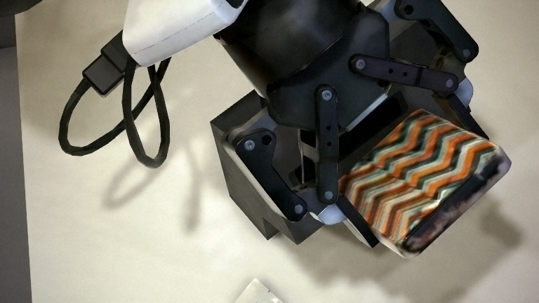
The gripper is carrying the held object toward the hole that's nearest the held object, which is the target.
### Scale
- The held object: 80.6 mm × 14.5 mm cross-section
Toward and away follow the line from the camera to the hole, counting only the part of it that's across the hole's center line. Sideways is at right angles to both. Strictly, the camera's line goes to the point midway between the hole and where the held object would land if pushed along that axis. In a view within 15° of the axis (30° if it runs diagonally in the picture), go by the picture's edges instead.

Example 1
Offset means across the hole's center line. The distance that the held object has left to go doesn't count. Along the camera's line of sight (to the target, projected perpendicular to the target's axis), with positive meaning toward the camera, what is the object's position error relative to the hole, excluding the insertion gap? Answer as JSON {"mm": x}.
{"mm": 2}
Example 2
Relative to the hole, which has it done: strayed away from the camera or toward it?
toward
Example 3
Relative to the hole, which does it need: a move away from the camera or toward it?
away
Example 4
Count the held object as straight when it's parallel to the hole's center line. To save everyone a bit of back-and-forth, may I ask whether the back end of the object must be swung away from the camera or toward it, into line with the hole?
Away
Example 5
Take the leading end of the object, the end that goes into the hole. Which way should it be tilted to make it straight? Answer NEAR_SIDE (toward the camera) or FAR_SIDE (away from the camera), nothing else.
NEAR_SIDE
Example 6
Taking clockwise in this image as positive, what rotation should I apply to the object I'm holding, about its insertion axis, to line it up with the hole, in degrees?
+7°
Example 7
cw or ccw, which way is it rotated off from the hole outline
ccw
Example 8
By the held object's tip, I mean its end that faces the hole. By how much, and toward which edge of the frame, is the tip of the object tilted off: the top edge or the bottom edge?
2° toward the bottom edge
